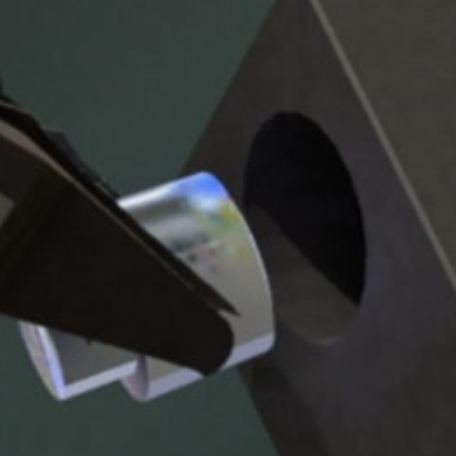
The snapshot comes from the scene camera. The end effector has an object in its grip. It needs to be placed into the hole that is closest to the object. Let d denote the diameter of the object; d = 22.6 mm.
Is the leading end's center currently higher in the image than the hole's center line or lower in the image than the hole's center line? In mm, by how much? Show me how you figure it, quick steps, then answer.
Leading end at [242, 258], hole at [303, 228]
Gap along the axis ≈ 8.6 mm
Pushed straight in, it lands at [306, 246]
Its miss has a component of 18.4 px down in the image
Scale that way ≈ 8.53 px/mm
Offset = 18.4 / 8.53 = 2.2 mm
Answer: lower, 2.2 mm
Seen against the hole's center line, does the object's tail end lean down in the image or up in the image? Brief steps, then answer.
Leading end at [242, 258]
20 mm back along its center line: [84, 317]
If it were straight, that would be at [91, 288]
The difference has a component of 27.5 px down in the image
At about 8.75 px/mm, that's 27.5 / 8.75 = 3.1 mm
Its tail end leans asin(3.1 / 20) = 9° that way, so its leading end points up in the image
Answer: down
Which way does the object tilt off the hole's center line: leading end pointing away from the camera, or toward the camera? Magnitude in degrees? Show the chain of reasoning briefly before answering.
If it were straight, the object would be seen about 61° from end-on
It's seen about 76° from end-on
Its tail end leans 76 - 61 = 15° away from the camera, so its leading end points toward the camera
Answer: toward, 15°
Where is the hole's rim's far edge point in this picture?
[246, 239]
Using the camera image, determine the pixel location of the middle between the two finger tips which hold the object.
[209, 321]
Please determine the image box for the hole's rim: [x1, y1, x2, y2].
[243, 111, 366, 343]
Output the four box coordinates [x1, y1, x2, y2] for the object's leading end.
[204, 169, 281, 347]
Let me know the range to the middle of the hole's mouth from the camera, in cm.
45.7 cm
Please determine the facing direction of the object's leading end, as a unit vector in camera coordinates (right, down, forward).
[0.90, -0.35, 0.25]
